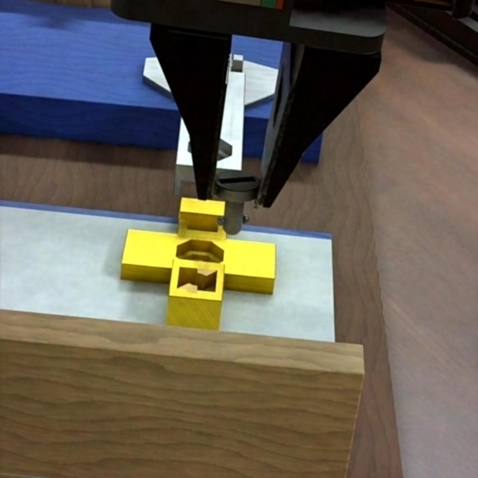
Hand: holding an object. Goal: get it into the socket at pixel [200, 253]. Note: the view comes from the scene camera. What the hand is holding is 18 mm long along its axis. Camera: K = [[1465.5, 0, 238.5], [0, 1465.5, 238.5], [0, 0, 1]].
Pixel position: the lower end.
(231, 232)
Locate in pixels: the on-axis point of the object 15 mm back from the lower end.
(235, 189)
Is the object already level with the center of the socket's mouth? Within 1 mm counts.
No
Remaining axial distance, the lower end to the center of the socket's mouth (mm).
10 mm
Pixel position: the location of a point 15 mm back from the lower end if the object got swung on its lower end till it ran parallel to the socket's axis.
(236, 191)
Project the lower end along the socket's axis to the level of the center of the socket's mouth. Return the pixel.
(228, 258)
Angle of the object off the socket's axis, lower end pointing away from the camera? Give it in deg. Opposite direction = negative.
-4.0
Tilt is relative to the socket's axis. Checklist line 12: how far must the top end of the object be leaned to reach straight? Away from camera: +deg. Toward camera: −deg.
-4.0°
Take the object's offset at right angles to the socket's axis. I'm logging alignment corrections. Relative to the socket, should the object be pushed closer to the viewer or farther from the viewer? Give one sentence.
It should be pushed farther from the viewer.
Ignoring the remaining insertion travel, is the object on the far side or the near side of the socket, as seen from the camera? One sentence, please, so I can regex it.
It is on the near side.
